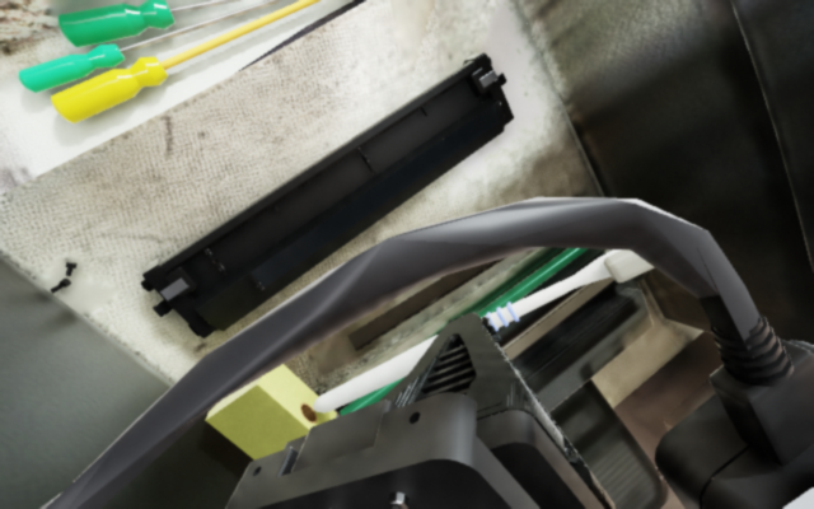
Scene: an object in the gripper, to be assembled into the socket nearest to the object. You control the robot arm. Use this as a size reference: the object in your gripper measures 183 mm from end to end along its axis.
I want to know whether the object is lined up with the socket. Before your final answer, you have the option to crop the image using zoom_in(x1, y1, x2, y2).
zoom_in(260, 350, 390, 480)
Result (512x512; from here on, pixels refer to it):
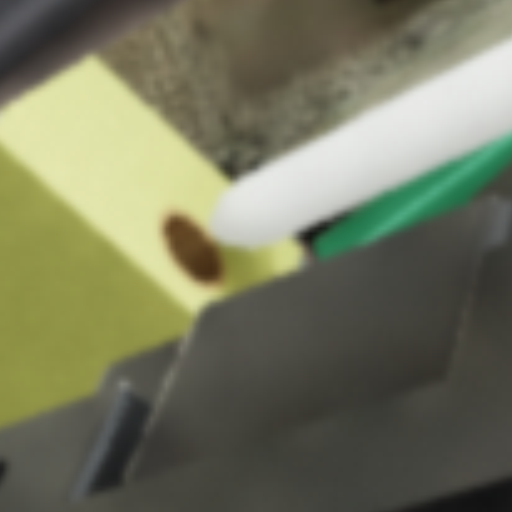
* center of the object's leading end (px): (217, 230)
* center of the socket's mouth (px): (192, 249)
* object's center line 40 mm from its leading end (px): (444, 119)
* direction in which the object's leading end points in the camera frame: [-0.80, 0.49, 0.34]
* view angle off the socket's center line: 47°
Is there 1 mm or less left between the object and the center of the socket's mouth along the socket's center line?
no
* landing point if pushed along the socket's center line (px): (183, 252)
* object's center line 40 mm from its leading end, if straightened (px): (433, 97)
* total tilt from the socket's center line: 4°
